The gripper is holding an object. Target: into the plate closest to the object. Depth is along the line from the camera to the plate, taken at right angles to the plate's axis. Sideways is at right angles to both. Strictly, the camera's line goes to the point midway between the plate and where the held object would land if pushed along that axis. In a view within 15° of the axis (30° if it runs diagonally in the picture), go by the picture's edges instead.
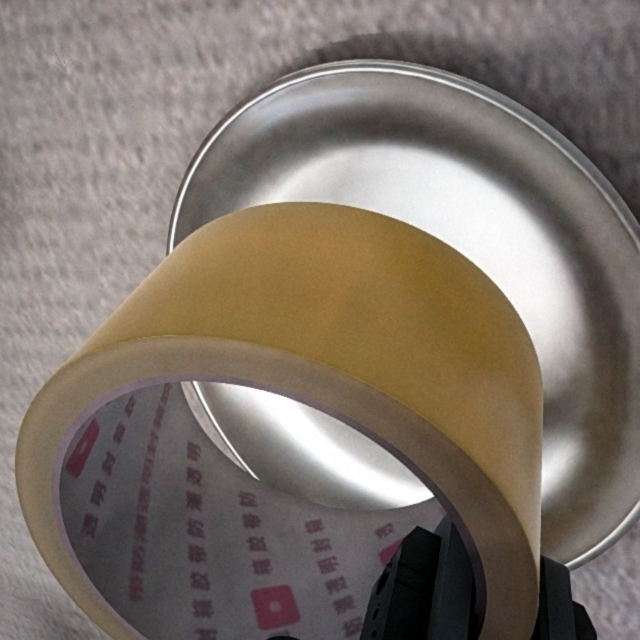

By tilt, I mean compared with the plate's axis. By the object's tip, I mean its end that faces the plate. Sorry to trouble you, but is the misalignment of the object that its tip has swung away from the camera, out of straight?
Yes

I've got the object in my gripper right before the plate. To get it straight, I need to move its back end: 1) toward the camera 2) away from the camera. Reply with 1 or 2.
2

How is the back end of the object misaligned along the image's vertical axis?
Tilted down

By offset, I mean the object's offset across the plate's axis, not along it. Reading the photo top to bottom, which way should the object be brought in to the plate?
Toward the bottom

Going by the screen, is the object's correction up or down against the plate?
The correction is down on the screen.
